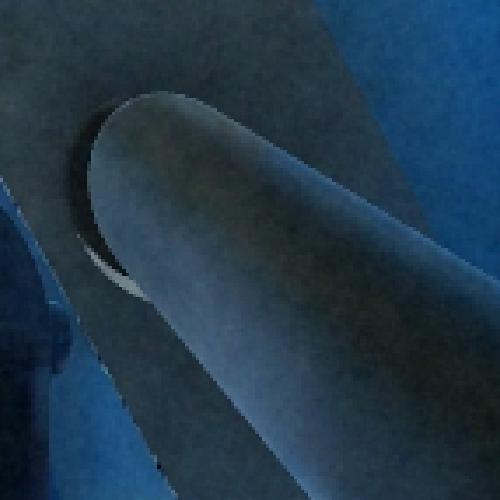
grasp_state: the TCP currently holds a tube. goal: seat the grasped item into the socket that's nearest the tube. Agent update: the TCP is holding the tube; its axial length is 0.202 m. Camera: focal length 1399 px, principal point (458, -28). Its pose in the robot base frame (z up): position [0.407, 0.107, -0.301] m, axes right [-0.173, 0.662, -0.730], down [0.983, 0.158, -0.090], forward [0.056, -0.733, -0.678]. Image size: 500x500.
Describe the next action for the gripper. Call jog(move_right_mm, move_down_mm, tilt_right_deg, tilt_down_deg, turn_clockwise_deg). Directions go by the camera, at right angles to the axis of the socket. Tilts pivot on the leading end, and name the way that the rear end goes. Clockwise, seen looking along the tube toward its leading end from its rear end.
jog(-1.7, 1.8, -7, -7, 0)

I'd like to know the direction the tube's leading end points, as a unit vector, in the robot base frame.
[0.06, -0.95, -0.30]

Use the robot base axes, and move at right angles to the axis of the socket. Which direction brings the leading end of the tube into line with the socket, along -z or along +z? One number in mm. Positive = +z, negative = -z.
1.4

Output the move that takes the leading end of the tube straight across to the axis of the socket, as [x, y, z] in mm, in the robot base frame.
[2.0, -0.3, 1.4]

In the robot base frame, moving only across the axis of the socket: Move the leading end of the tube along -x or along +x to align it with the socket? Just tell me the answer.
+x
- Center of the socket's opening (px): (158, 201)
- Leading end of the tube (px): (183, 200)
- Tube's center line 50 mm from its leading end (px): (294, 297)
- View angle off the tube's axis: 19°

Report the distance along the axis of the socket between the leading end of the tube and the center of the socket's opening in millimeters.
Can't tell exactly when looking along the axis: about 12 to 35 mm. A side view would settle it.
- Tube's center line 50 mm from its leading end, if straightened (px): (242, 248)
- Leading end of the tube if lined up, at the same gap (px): (171, 213)
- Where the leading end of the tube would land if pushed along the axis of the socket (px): (169, 188)
